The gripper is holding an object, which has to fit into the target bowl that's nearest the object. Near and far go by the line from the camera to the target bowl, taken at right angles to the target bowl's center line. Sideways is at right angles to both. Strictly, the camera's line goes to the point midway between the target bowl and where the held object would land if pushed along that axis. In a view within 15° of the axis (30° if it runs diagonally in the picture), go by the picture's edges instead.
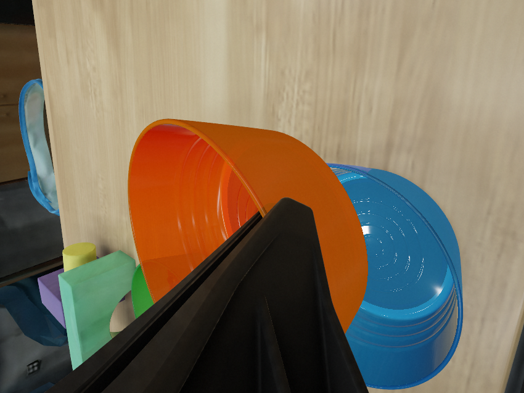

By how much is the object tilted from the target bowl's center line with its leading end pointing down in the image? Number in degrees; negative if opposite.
3
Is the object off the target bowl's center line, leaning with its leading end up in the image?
no
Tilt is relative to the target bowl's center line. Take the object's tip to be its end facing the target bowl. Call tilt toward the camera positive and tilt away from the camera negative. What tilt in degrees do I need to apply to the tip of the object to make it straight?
-8°
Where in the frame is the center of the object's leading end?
[281, 230]
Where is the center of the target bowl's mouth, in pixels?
[334, 276]
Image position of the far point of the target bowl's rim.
[273, 311]
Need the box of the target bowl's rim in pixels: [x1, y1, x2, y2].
[252, 166, 458, 386]
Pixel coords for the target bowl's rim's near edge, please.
[424, 223]
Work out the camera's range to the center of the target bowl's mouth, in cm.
20.5 cm
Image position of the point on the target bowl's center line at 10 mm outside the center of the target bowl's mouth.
[324, 284]
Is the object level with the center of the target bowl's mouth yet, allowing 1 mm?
no
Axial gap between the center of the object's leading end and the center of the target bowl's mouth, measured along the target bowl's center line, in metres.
0.026 m
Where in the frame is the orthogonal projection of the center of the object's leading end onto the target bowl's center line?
[305, 300]
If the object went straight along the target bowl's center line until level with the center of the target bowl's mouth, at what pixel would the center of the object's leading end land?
[312, 213]
